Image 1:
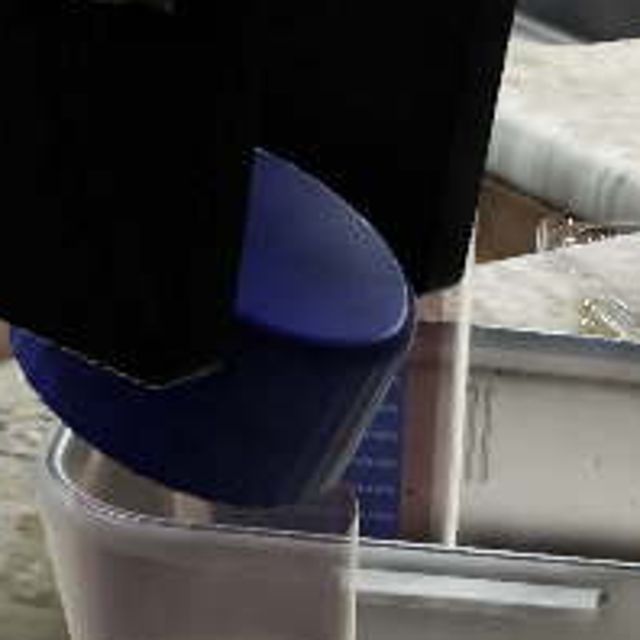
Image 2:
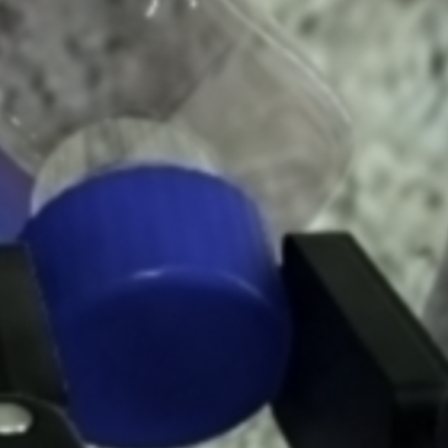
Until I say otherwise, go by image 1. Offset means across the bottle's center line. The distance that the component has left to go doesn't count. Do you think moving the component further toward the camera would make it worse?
No

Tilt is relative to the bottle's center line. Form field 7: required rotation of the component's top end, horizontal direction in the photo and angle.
Left, 22.5°

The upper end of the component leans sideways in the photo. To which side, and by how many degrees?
Right, 22.5°

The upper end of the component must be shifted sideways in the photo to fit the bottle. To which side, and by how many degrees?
Left, 22.5°

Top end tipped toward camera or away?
toward

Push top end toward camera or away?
away

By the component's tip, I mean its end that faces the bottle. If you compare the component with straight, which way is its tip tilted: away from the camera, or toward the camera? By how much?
Away from the camera, 11.4 degrees

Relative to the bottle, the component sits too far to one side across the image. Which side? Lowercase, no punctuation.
left
